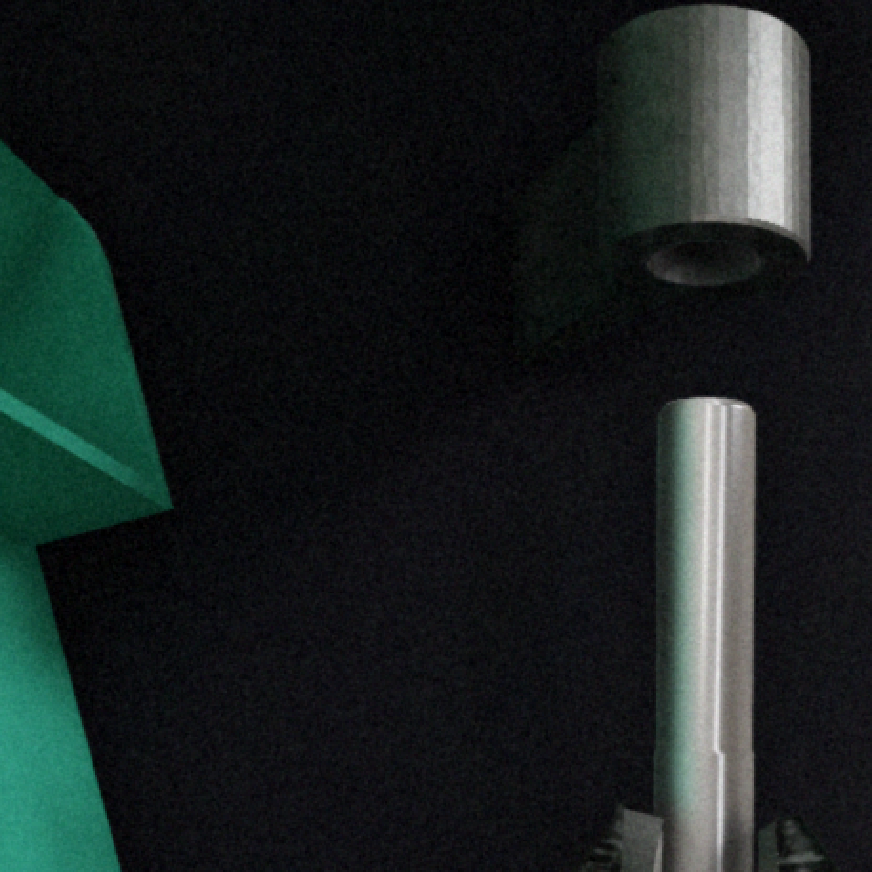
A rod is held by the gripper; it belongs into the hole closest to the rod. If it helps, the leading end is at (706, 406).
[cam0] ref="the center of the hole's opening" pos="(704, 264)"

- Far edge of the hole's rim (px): (704, 285)
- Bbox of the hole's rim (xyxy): [648, 242, 760, 285]
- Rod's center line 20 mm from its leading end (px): (705, 605)
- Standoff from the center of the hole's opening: 16 mm
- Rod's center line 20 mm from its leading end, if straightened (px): (707, 603)
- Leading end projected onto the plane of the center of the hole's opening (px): (706, 251)
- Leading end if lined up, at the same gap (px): (704, 416)
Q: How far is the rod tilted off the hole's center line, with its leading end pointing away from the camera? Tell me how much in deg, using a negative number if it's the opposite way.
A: -4
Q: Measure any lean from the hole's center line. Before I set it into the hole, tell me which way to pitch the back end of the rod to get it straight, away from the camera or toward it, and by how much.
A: Toward the camera by 4°
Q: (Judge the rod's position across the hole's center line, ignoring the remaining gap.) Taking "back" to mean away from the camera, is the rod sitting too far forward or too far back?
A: too far forward
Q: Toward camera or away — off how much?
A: 4 mm toward the camera.
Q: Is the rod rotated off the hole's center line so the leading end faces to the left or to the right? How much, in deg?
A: Right, 1 degree
